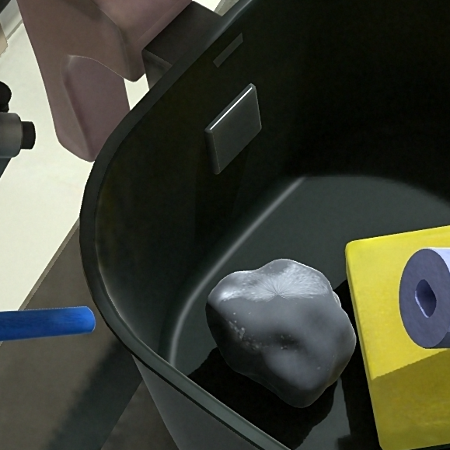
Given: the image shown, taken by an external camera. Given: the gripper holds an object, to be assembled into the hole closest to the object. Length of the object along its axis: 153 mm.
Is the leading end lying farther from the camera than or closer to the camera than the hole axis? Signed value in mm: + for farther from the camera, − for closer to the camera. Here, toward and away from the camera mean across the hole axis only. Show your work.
Leading end at (92, 319), hole at (425, 298)
Gap along the axis ≈ 119.7 mm
Pushed straight in, it lands at (426, 314)
Its miss has a component of 0.7 px closer to the camera
Scale that way ≈ 1.66 px/mm
Offset = 0.7 / 1.66 = 0.4 mm
Final answer: -0.4
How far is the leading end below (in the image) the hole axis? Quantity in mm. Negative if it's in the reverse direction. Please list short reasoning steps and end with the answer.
Leading end at (92, 319), hole at (425, 298)
Gap along the axis ≈ 119.7 mm
Pushed straight in, it lands at (426, 314)
Its miss has a component of 16.5 px down in the image
Scale that way ≈ 2.98 px/mm
Offset = 16.5 / 2.98 = 5.5 mm
Final answer: 5.5
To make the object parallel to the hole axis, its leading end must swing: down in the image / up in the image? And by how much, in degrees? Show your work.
Leading end at (92, 319)
20 mm back along its center line: (28, 324)
If it were straight, that would be at (29, 320)
The difference has a component of 4.0 px down in the image
At about 3.39 px/mm, that's 4.0 / 3.39 = 1.2 mm
Its tail end leans asin(1.2 / 20) = 3° that way, so its leading end points up in the image
Final answer: Down, 3°
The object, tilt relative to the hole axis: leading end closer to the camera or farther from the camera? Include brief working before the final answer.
If it were straight, the object would be seen about 69° from end-on
It's seen about 72° from end-on
Its tail end leans 72 - 69 = 3° farther from the camera, so its leading end points closer to the camera
Final answer: Closer
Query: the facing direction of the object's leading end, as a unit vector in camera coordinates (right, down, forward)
[0.92, -0.05, 0.40]
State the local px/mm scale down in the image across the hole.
3.0
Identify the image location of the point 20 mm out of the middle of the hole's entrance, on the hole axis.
(374, 298)
